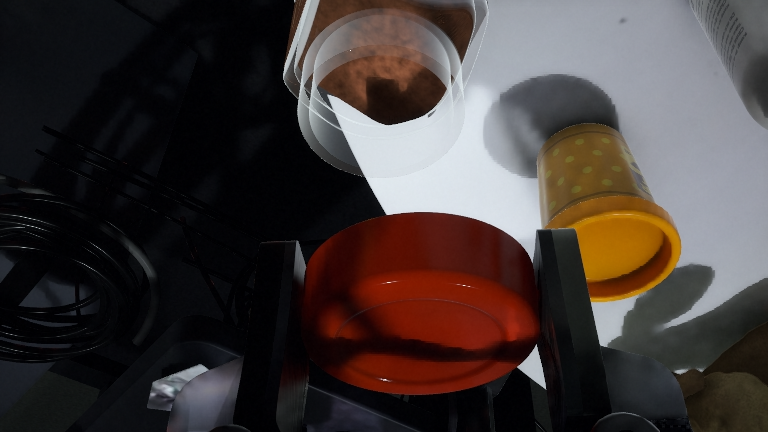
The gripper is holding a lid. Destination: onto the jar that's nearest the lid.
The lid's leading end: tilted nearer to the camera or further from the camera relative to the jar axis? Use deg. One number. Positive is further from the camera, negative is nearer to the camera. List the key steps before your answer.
Leading end at (418, 281)
10 mm back along its center line: (420, 326)
If it were straight, that would be at (419, 323)
The difference has a component of 3.7 px further from the camera
At about 3.26 px/mm, that's 3.7 / 3.26 = 1.1 mm
Its tail end leans asin(1.1 / 10) = 6° that way, so its leading end points nearer to the camera
=> -6

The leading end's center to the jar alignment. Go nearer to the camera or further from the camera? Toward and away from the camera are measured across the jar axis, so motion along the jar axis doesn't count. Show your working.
Leading end at (418, 281), jar at (381, 117)
Gap along the axis ≈ 43.3 mm
Pushed straight on, it lands at (414, 138)
Its miss has a component of 22.0 px further from the camera
Scale that way ≈ 3.41 px/mm
Offset = 22.0 / 3.41 = 6.5 mm
=> nearer

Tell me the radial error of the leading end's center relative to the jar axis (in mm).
9.9 mm
